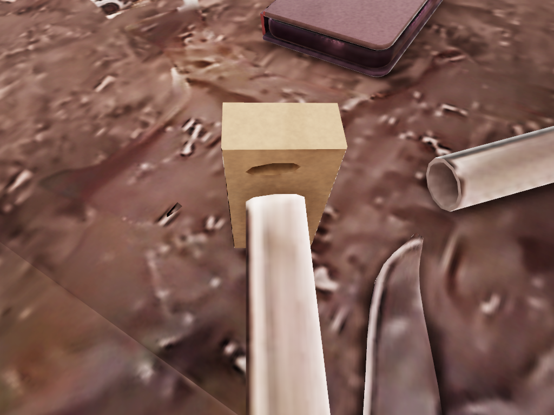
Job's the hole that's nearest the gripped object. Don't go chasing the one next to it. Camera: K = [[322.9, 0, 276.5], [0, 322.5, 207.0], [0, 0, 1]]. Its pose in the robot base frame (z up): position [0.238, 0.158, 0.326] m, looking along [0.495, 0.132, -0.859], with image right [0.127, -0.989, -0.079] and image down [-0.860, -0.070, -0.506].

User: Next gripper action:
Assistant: Move the gripped object 3 mm to the far side. Then guide it straight in.
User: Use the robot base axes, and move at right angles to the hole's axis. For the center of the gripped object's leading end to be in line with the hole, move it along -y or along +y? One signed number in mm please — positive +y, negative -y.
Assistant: 0
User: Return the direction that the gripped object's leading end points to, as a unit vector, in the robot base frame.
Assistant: [0.98, 0.18, -0.03]
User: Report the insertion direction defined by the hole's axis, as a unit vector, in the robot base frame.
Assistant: [0.98, 0.19, 0.00]
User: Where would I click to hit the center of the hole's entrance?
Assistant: [273, 169]
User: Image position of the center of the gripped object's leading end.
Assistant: [275, 199]
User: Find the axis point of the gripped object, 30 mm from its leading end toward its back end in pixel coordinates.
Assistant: [282, 330]
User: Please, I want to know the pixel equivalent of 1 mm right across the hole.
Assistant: 3.8
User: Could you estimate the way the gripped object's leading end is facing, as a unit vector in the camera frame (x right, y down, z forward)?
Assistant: [-0.05, -0.84, 0.54]
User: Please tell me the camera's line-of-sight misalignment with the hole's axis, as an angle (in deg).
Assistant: 52.5 degrees
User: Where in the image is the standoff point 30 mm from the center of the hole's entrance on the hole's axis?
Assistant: [280, 278]
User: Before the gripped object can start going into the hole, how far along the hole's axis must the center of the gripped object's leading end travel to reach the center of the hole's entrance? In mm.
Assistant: 12 mm
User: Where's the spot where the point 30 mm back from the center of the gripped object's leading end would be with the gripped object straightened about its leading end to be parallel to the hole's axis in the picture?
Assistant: [284, 331]
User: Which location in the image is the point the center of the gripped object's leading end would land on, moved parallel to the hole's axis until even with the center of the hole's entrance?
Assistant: [272, 161]
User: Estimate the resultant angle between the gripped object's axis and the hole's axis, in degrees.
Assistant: 2.0 degrees
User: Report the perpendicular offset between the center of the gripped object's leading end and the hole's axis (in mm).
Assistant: 3 mm
